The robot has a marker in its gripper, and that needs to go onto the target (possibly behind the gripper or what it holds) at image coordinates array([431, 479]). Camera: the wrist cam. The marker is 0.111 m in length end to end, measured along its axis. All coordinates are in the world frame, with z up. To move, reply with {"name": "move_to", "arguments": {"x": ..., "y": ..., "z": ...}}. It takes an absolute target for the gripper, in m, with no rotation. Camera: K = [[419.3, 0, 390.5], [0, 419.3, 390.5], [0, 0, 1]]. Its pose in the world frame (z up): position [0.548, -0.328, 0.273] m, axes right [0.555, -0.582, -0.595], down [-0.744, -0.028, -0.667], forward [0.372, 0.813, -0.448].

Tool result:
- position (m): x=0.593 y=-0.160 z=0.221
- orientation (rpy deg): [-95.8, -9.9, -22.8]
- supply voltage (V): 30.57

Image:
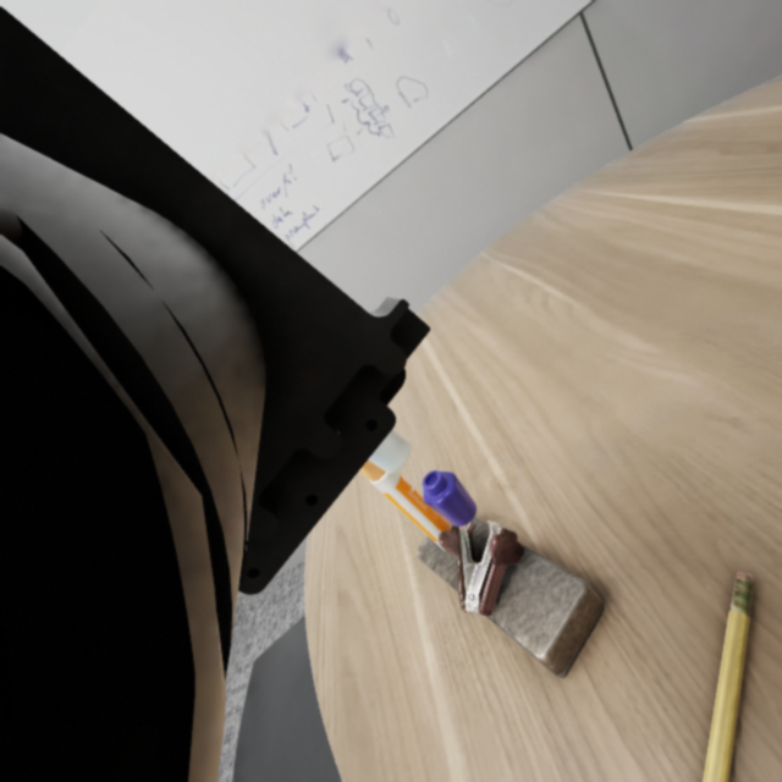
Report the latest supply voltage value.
30.57 V
